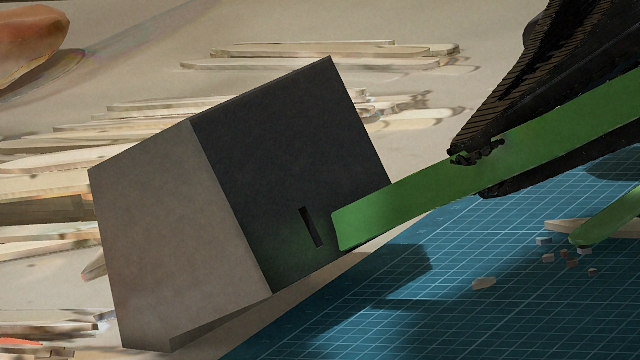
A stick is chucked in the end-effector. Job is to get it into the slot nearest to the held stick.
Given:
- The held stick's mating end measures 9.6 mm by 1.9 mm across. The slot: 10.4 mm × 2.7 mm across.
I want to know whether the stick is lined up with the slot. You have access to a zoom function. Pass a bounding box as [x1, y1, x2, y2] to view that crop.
[290, 150, 460, 320]
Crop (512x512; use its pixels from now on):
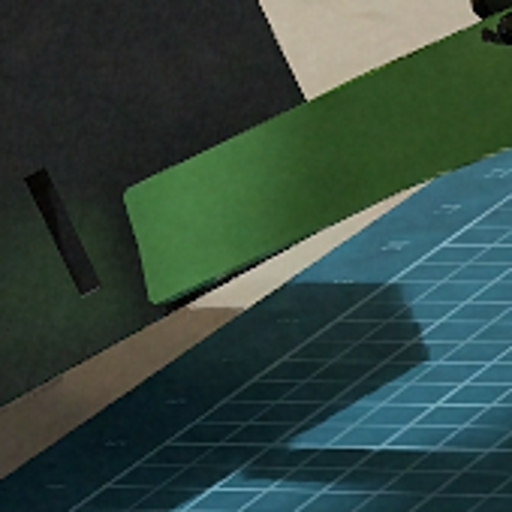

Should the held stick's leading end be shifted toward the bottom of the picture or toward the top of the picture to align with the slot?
Up

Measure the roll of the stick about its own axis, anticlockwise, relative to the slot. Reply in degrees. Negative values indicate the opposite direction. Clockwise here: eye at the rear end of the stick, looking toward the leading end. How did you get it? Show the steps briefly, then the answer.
Across its leading end, its midline runs from (126, 191) to (158, 304)
Matched to the slot, that would run from (116, 195) to (169, 301)
So it's rolled about 15° clockwise
Final answer: -15

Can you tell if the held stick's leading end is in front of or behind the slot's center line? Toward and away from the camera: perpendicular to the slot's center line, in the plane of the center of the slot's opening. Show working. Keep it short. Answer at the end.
Leading end at (142, 248), slot at (63, 232)
Gap along the axis ≈ 1.6 mm
Pushed straight in, it lands at (129, 254)
Its miss has a component of 51.5 px away from the viewer
Scale that way ≈ 8.68 px/mm
Offset = 51.5 / 8.68 = 5.9 mm
Final answer: Behind
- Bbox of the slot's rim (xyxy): [23, 166, 102, 298]
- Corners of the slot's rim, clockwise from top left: (23, 177), (45, 166), (102, 286), (81, 298)
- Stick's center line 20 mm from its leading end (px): (314, 168)
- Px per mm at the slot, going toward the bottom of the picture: 12.8
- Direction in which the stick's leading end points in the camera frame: [-0.65, 0.32, 0.68]
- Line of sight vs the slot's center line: 47 degrees
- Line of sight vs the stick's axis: 47 degrees
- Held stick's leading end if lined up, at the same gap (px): (76, 226)
